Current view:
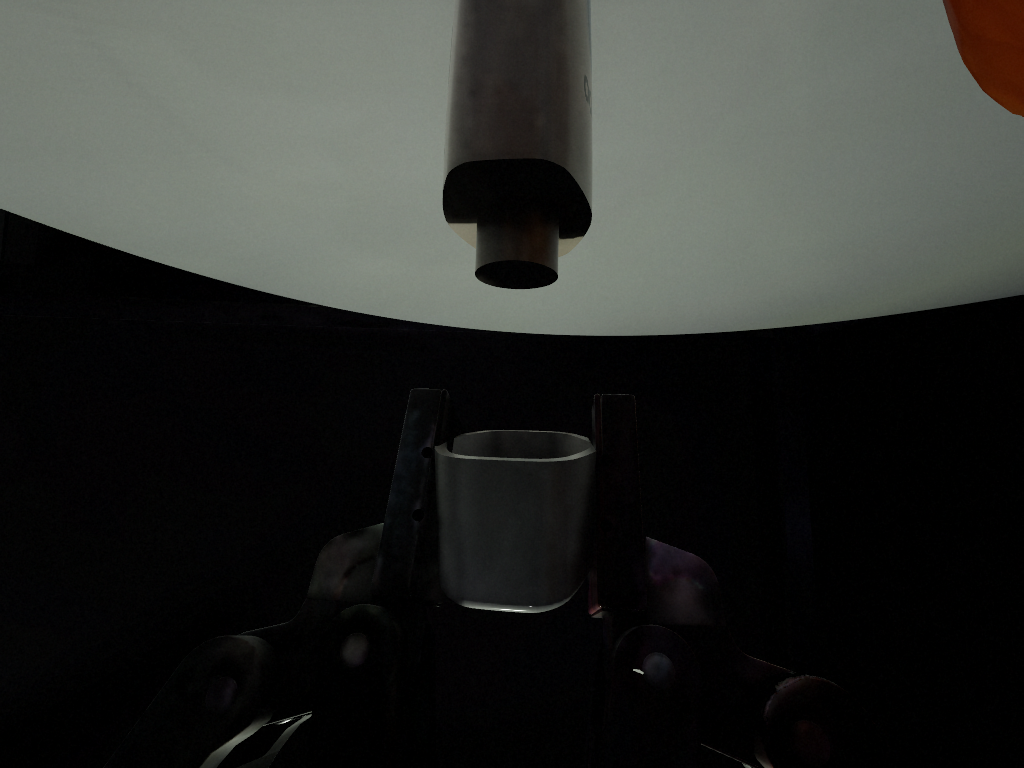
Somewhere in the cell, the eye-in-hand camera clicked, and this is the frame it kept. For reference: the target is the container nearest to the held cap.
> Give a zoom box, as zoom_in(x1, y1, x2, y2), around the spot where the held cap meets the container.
zoom_in(340, 180, 850, 690)
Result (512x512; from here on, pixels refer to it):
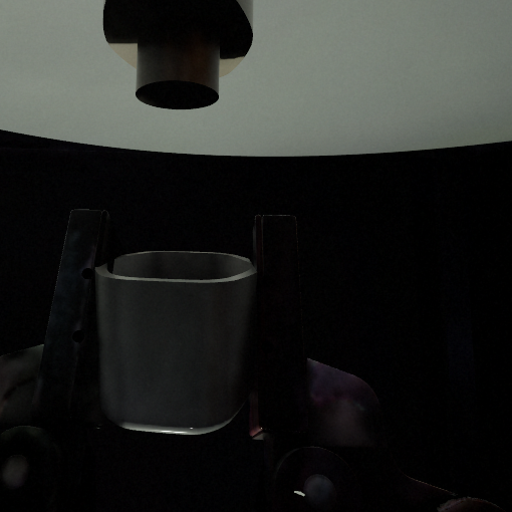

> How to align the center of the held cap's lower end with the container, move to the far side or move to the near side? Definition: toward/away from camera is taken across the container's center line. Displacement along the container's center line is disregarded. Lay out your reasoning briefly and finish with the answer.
Leading end at (179,262), container at (177,97)
Gap along the axis ≈ 35.3 mm
Pushed straight on, it lands at (184,89)
Its miss has a component of 8.1 px to the near side
Scale that way ≈ 1.63 px/mm
Offset = 8.1 / 1.63 = 5.0 mm
So: far side

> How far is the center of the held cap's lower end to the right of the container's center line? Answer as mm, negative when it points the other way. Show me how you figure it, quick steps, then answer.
Leading end at (179,262), container at (177,97)
Gap along the axis ≈ 35.3 mm
Pushed straight on, it lands at (184,89)
Its miss has a component of 7.1 px right
Scale that way ≈ 4.74 px/mm
Offset = 7.1 / 4.74 = 1.5 mm
So: +1.5

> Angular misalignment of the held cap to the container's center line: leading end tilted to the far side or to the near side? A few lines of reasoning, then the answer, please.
Leading end at (179,262)
20 mm back along its center line: (178,363)
If it were straight, that would be at (177,366)
The difference has a component of 2.5 px to the far side
At about 1.28 px/mm, that's 2.5 / 1.28 = 2.0 mm
Its rear end leans asin(2.0 / 20) = 6° that way, so its leading end points to the near side
So: near side
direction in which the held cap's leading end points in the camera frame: [0.01, -1.00, 0.00]
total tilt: 6°
